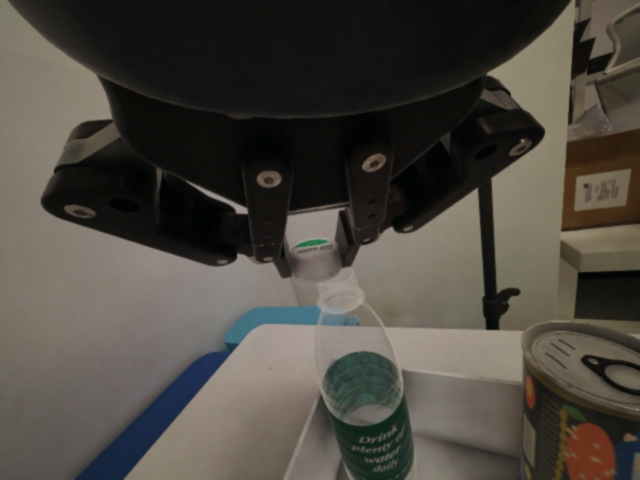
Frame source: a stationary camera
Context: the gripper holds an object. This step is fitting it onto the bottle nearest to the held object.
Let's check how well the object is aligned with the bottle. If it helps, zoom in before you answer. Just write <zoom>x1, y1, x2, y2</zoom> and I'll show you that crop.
<zoom>260, 190, 380, 310</zoom>
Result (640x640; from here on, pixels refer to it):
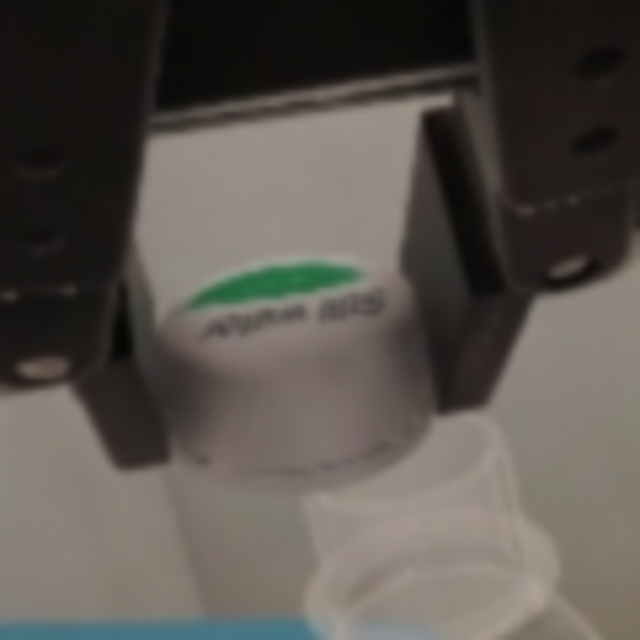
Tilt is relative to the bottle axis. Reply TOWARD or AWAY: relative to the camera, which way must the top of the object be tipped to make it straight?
AWAY
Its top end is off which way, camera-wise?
Toward the camera.
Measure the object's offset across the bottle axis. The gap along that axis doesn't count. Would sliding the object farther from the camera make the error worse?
Yes
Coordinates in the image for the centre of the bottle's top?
(399, 455)
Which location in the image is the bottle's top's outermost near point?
(416, 503)
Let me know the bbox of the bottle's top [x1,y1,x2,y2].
[297, 408, 504, 510]
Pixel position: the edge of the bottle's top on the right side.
(502, 429)
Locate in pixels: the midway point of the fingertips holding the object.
(293, 368)
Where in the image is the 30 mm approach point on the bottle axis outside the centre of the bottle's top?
(342, 221)
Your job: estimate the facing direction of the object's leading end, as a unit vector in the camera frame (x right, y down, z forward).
[0.13, 0.91, 0.39]
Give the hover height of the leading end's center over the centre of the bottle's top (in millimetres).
5 mm
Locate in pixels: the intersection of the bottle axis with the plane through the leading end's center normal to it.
(390, 418)
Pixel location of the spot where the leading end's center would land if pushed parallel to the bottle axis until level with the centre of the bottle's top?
(313, 456)
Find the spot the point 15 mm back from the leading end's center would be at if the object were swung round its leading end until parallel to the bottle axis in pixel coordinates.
(274, 310)
